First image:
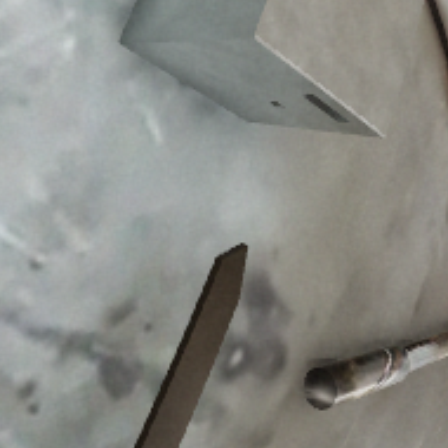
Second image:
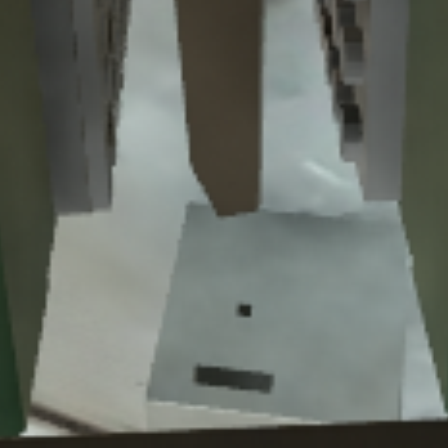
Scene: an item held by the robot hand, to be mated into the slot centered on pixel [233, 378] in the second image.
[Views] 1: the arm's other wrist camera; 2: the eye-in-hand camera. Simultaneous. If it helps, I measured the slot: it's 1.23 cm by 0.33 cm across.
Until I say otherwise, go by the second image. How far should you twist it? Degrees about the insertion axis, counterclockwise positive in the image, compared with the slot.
+11
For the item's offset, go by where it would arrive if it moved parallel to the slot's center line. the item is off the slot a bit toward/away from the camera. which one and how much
away, 10.0 mm
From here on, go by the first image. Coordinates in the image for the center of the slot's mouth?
x=325, y=108
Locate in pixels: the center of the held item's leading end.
x=242, y=243
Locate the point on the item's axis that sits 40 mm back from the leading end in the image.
x=162, y=436
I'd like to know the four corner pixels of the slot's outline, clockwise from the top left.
x=298, y=93, x=313, y=94, x=351, y=123, x=337, y=121
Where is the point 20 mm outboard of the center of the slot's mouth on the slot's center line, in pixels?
x=288, y=214
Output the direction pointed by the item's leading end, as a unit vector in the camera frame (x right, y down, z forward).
[0.37, -0.91, 0.18]
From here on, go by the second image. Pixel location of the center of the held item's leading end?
x=226, y=215
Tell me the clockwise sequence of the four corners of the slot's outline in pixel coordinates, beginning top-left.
x=195, y=364, x=274, y=373, x=271, y=393, x=191, y=383
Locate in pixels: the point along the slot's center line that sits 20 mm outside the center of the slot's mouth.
x=229, y=303
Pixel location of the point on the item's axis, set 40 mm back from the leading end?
x=218, y=10
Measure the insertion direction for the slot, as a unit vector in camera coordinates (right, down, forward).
[0.02, 0.77, 0.64]
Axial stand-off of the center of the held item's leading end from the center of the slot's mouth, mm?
27.0 mm
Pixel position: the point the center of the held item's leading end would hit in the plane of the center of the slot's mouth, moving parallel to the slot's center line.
x=230, y=321
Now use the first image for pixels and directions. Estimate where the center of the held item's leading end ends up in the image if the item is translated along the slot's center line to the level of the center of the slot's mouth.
x=291, y=109
